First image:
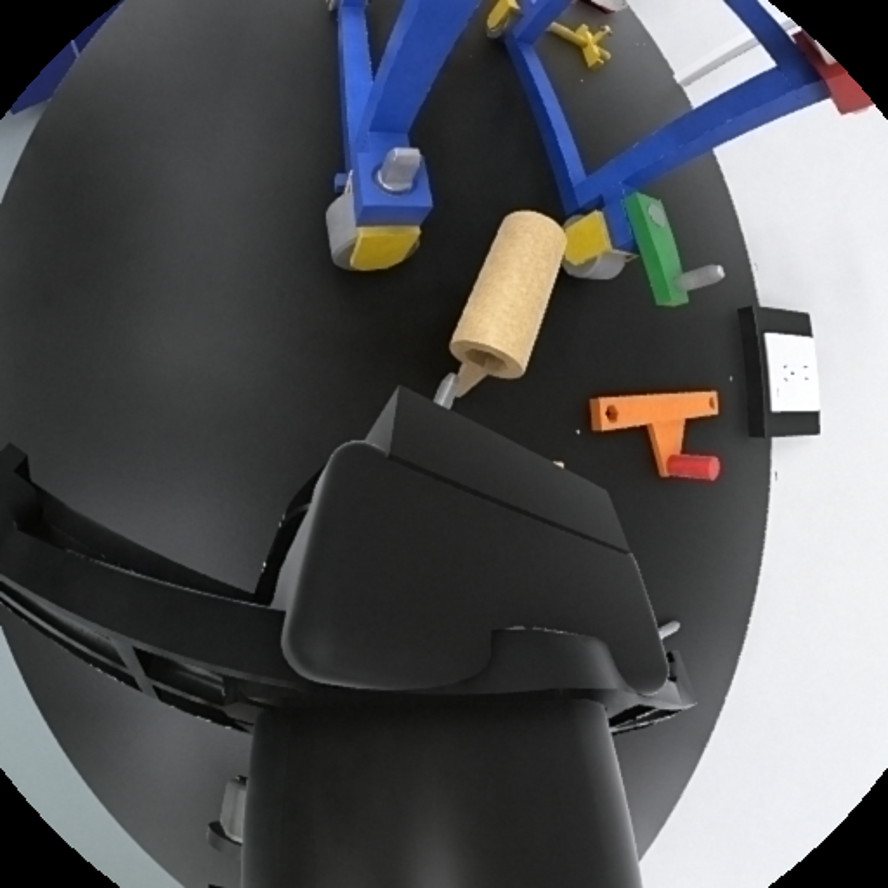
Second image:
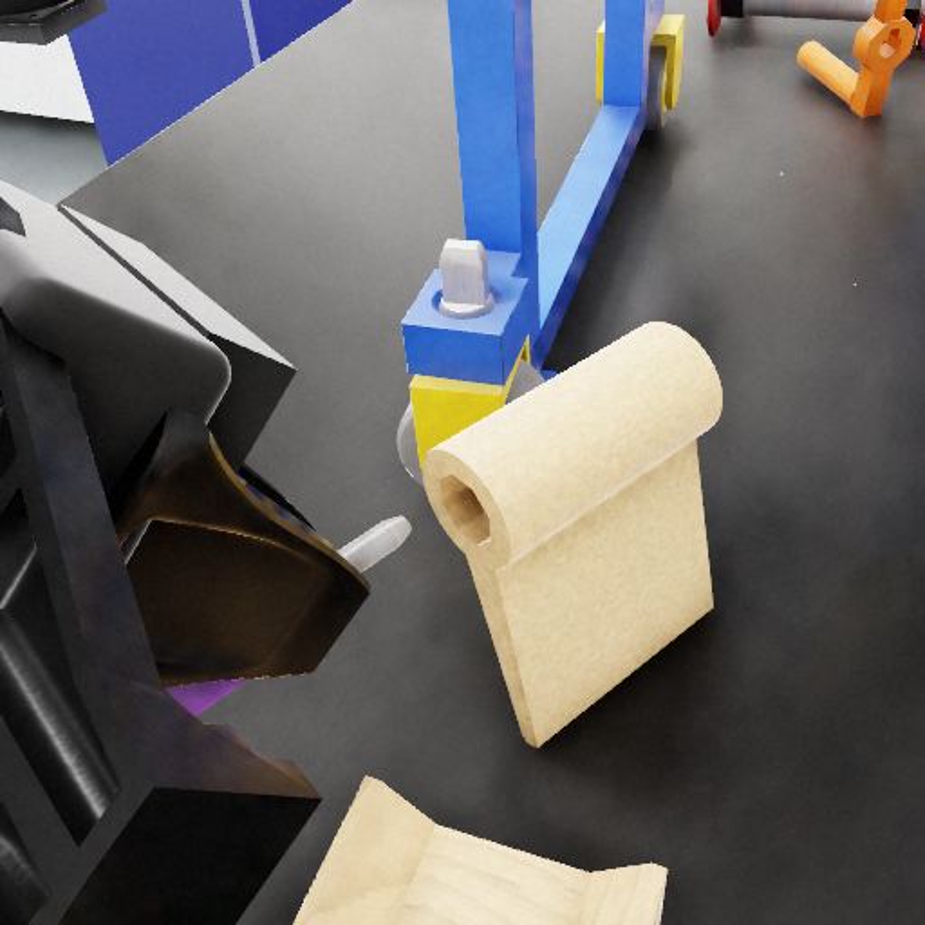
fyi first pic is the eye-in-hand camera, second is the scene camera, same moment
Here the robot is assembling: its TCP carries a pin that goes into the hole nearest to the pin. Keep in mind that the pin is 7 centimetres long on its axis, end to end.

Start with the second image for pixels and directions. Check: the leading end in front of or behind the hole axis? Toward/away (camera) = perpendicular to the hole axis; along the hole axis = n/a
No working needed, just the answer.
behind
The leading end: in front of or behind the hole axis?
behind
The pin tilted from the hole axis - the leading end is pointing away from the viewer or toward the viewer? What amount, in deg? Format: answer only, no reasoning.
5° toward
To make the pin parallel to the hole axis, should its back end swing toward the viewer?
yes
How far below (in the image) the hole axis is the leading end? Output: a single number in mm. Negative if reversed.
-3.9
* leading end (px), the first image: [455, 374]
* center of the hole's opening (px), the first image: [486, 360]
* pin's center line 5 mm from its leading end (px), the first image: [449, 388]
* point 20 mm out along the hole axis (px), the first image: [465, 412]
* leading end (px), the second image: [406, 523]
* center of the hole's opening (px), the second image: [464, 510]
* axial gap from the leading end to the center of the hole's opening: 9.0 mm
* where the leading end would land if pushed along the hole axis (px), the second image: [441, 501]
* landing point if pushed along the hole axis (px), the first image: [464, 351]
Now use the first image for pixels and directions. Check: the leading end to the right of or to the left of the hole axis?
left
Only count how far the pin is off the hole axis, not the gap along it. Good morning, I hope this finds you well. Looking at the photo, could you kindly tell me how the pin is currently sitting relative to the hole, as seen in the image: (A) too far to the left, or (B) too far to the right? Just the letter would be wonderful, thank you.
A
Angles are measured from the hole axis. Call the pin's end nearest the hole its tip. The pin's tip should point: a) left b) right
a
